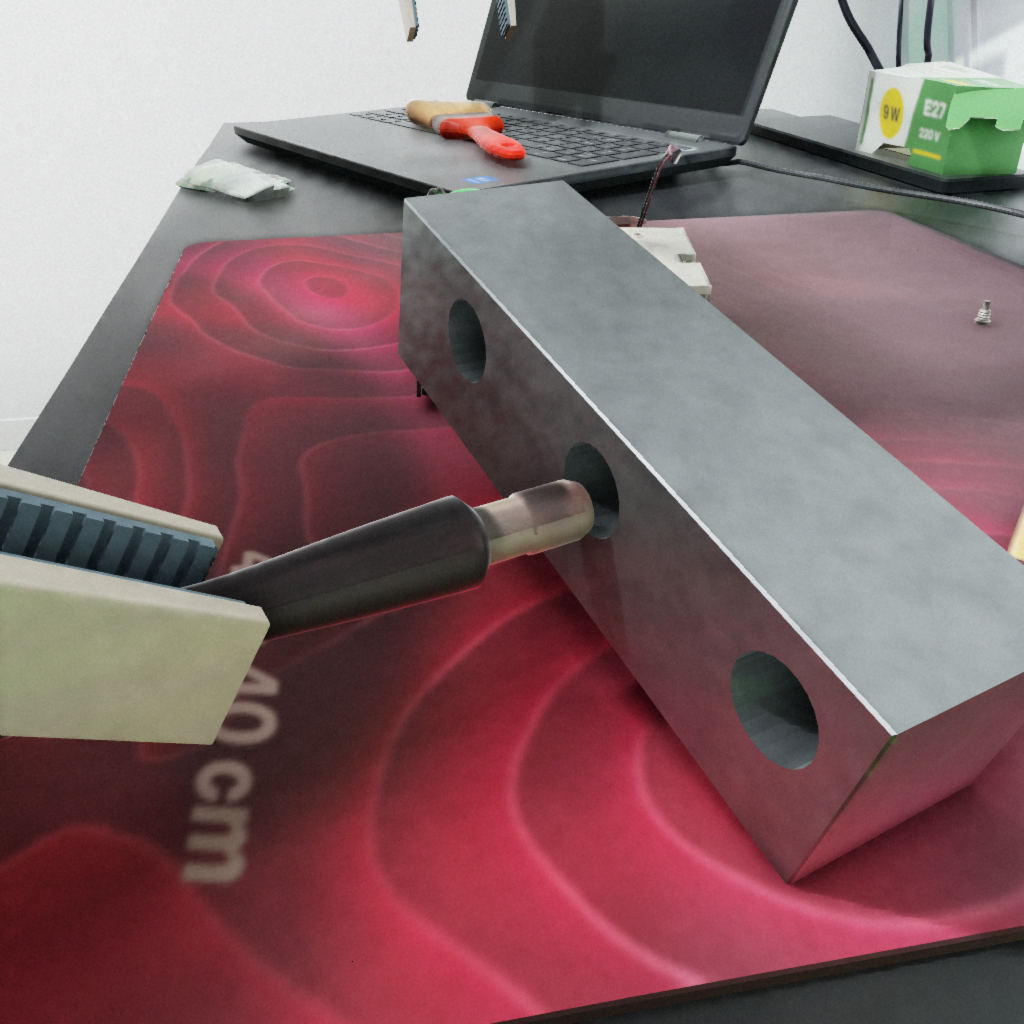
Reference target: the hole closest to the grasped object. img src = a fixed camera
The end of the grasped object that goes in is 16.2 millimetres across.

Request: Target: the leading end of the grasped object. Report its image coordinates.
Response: [580, 506]
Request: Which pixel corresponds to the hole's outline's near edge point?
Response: [615, 483]
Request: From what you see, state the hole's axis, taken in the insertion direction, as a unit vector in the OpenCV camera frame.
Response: [0.88, -0.25, 0.42]
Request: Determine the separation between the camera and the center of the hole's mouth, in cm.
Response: 16.2 cm
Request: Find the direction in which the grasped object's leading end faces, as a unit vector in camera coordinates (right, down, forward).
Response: [0.88, -0.25, 0.41]
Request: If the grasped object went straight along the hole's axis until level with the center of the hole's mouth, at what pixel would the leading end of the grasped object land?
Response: [589, 504]
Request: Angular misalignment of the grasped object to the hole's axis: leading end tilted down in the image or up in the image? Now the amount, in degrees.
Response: 0 degrees
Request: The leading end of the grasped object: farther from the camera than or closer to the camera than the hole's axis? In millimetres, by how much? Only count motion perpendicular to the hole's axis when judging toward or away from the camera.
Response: Farther, 1.9 mm
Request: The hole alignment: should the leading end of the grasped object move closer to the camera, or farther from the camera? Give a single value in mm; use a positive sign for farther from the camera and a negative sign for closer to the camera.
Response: -1.9
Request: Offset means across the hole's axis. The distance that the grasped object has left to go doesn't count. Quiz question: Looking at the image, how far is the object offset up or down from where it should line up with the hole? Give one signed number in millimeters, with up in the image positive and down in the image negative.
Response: -2.2 mm
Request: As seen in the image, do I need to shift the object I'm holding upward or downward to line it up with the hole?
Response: upward
